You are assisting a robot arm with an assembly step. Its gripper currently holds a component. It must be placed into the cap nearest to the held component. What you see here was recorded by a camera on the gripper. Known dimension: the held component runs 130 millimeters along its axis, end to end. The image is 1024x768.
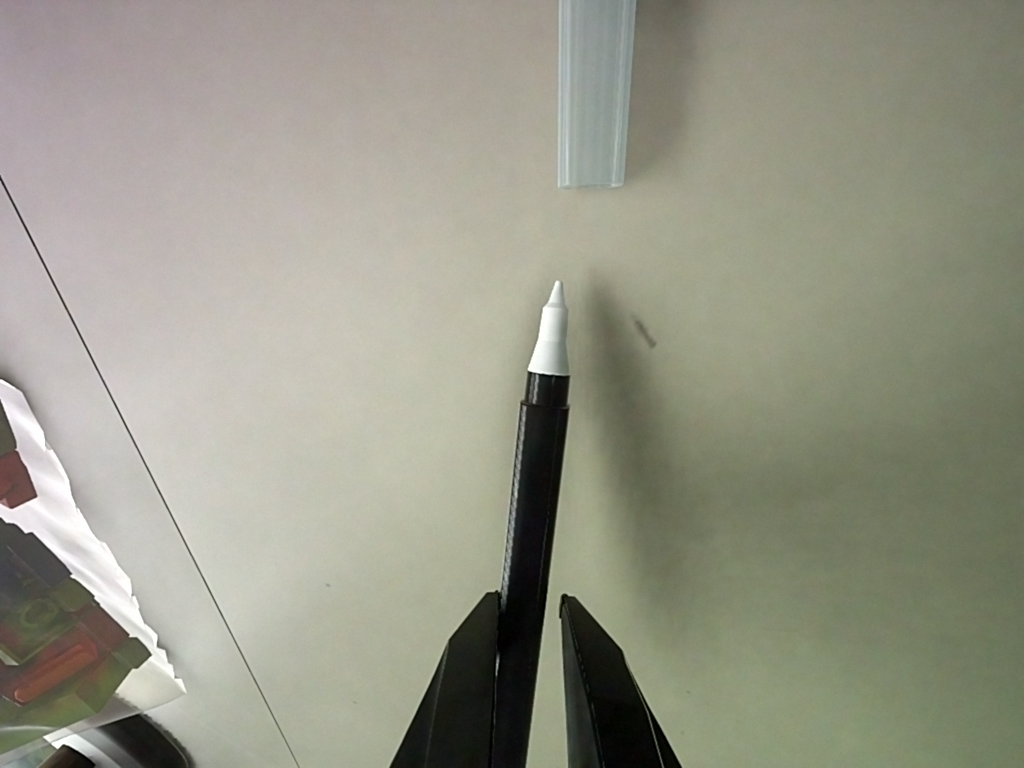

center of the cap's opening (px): (590, 186)
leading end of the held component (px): (559, 279)
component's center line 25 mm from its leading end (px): (544, 410)
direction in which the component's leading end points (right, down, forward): [0.10, -0.99, -0.14]
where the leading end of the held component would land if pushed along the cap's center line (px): (560, 189)
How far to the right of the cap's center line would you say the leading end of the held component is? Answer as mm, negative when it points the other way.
-5.1
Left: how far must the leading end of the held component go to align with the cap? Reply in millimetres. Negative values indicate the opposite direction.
-5.1
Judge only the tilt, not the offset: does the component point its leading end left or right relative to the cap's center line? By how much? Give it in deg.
right, 6°
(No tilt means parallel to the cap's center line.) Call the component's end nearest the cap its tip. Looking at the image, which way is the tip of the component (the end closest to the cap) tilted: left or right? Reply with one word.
right
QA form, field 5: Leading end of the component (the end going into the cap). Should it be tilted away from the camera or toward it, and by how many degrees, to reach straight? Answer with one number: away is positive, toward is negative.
-17°
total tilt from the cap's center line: 18°
